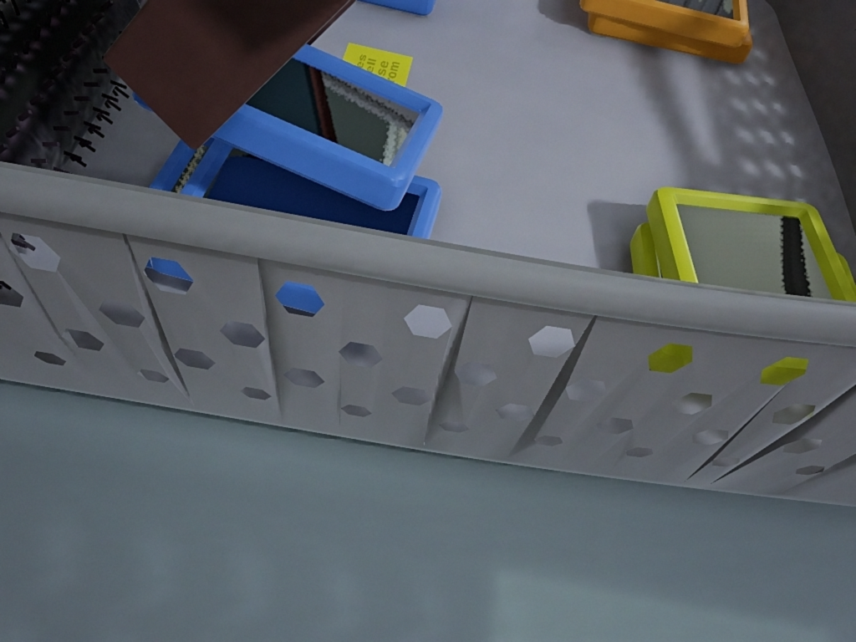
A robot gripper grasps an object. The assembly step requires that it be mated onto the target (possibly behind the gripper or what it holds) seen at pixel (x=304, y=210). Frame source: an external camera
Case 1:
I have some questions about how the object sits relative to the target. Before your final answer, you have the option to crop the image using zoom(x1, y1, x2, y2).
zoom(70, 0, 570, 500)
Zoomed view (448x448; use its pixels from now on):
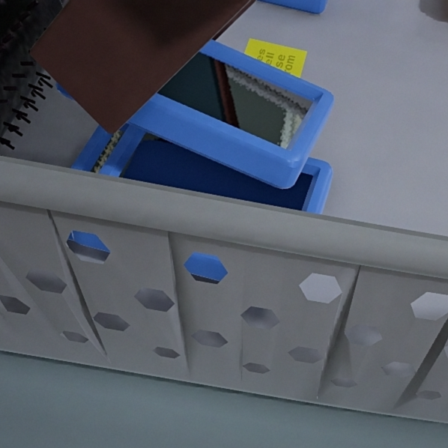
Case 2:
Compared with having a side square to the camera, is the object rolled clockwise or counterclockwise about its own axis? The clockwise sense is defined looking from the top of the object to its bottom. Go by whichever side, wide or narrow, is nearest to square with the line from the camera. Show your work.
Across its bottom, its midline runs from (96, 59) to (311, 152)
Square to the camera, that would run from (86, 68) to (313, 141)
So it's rolled about 13° clockwise
So: Clockwise
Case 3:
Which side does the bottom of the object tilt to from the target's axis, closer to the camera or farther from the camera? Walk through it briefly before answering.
Bottom at (204, 106)
10 mm back along its center line: (215, 66)
If it were straight, that would be at (205, 68)
The difference has a component of 4.2 px farther from the camera
At about 2.67 px/mm, that's 4.2 / 2.67 = 1.6 mm
Its top leans asin(1.6 / 10) = 9° that way, so its bottom points closer to the camera
So: Closer
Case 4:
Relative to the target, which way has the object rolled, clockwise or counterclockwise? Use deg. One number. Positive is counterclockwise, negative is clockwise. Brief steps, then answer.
Across its bottom, its midline runs from (96, 59) to (311, 152)
Matched to the target, that would run from (94, 60) to (311, 151)
So it's rolled about 2° clockwise
So: -2
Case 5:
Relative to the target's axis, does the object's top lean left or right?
Right
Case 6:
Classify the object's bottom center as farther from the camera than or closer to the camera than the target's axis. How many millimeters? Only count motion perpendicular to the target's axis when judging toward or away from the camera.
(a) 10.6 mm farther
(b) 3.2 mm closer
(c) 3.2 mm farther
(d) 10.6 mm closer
a
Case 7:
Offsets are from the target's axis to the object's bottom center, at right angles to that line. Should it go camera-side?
Yes.
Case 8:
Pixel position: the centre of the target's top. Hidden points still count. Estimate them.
(209, 188)
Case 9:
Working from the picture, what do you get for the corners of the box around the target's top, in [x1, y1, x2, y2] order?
[62, 110, 337, 282]
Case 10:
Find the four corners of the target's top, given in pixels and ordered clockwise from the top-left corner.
(136, 110), (337, 164), (296, 282), (62, 217)
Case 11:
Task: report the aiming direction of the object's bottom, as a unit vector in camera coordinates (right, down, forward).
[-0.34, 0.73, 0.60]
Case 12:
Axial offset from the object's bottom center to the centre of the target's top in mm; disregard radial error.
15.3 mm
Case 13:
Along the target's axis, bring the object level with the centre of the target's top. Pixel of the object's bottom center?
(203, 158)
